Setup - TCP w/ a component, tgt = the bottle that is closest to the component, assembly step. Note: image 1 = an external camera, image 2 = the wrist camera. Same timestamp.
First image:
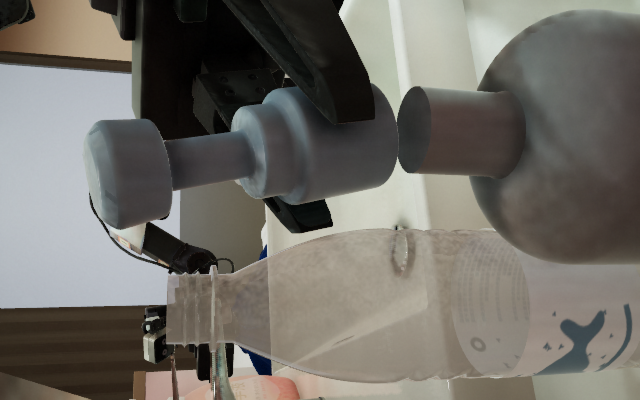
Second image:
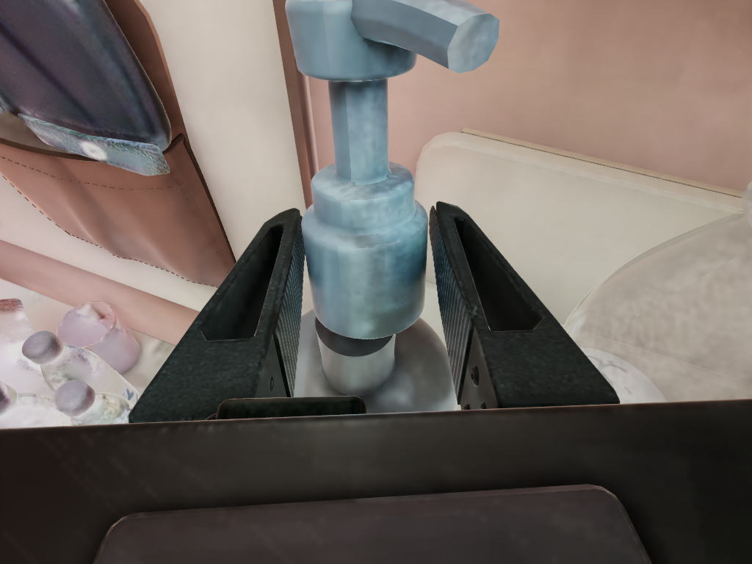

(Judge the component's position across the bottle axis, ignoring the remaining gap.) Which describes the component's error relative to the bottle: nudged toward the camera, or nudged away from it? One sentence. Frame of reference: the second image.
It's nudged toward the camera.

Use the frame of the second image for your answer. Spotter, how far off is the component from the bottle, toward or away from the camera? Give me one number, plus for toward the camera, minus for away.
+1.6 mm

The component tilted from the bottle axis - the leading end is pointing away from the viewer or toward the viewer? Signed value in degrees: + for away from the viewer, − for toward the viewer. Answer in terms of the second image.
-18

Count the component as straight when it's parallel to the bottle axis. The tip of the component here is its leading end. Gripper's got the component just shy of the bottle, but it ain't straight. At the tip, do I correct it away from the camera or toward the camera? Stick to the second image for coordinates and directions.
Away

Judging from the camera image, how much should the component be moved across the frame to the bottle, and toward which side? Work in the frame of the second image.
3.7 mm toward the left

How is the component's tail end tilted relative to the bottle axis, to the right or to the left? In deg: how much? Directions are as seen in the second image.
1 degree left

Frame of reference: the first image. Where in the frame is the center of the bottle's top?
(412, 130)

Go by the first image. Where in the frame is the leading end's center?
(366, 134)

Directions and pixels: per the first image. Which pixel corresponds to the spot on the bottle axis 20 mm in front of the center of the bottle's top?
(341, 126)

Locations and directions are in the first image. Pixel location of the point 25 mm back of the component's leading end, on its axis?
(285, 147)

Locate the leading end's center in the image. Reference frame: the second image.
(368, 302)

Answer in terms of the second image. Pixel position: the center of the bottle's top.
(356, 319)

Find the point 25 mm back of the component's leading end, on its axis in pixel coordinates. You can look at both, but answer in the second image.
(364, 219)

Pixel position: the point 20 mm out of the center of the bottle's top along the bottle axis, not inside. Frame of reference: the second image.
(353, 279)

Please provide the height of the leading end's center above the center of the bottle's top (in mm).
11.6

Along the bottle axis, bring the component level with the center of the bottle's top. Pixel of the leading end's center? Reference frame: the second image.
(369, 324)

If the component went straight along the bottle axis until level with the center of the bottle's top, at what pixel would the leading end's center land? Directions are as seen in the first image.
(406, 136)

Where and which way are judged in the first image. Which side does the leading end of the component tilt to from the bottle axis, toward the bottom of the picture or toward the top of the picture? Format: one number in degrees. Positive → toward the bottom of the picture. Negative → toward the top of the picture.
-10
